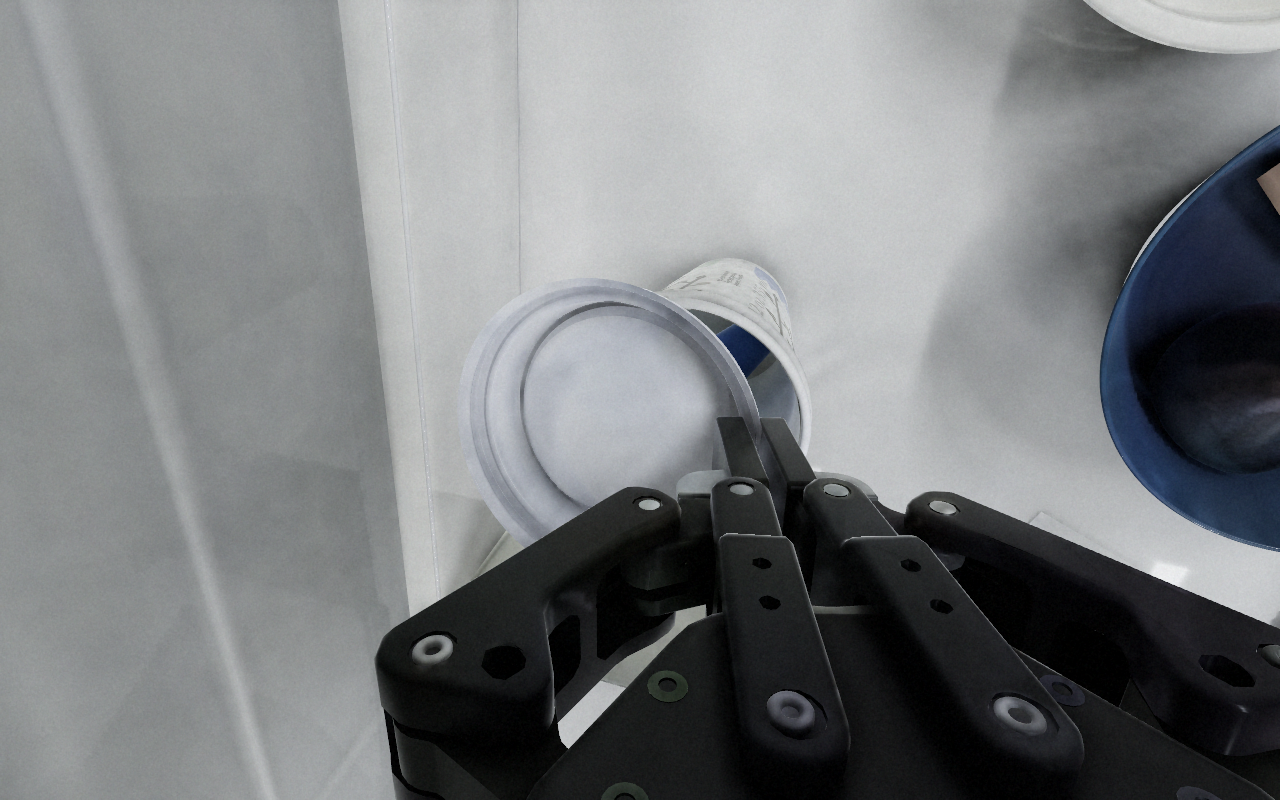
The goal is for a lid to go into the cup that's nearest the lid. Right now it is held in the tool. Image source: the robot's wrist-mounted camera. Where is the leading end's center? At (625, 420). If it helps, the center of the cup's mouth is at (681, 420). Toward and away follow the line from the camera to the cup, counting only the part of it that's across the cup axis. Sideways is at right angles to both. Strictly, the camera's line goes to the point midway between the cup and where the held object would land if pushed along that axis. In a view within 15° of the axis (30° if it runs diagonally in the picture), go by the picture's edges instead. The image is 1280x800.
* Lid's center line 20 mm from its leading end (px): (598, 444)
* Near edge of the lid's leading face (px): (679, 317)
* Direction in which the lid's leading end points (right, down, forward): [0.34, -0.30, 0.89]
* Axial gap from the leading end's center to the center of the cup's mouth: 35.2 mm
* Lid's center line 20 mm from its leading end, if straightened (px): (604, 453)

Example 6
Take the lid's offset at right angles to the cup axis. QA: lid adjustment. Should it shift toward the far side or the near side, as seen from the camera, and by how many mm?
Far side, 10.4 mm

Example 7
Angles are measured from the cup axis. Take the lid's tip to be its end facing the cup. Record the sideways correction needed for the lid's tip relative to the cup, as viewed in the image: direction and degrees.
Left, 7°

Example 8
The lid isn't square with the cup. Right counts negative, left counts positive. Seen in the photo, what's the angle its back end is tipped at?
7°

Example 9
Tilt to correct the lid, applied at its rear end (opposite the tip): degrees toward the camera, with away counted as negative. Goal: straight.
-4°

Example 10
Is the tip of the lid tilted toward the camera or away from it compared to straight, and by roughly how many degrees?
Away from the camera, 4°
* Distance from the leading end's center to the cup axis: 19.3 mm
